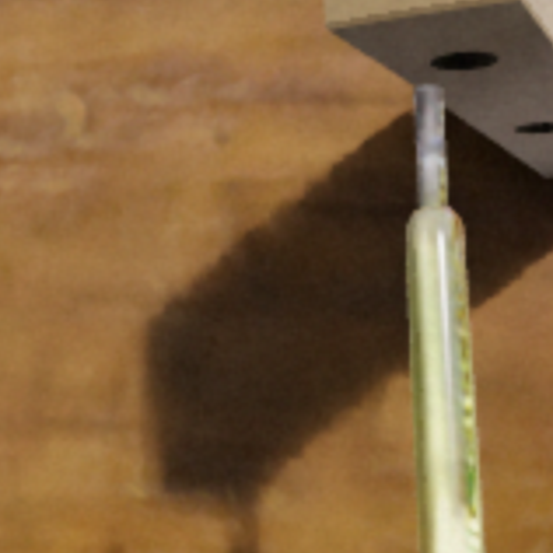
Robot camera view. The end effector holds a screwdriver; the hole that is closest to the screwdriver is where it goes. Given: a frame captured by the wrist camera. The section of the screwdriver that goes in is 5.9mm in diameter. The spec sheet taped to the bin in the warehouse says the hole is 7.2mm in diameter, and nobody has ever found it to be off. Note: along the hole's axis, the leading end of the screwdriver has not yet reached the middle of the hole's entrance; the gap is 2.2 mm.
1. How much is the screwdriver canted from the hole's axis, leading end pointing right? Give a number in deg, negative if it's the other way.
1
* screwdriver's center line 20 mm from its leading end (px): (436, 268)
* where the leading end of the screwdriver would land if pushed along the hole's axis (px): (426, 67)
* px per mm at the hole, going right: 9.7
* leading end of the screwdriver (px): (427, 87)

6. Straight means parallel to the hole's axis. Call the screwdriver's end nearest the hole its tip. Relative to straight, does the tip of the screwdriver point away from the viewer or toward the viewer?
away
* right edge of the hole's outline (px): (499, 59)
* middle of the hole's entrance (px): (464, 61)

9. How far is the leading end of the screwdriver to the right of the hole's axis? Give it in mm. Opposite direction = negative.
-4.0
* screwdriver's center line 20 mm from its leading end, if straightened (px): (439, 272)
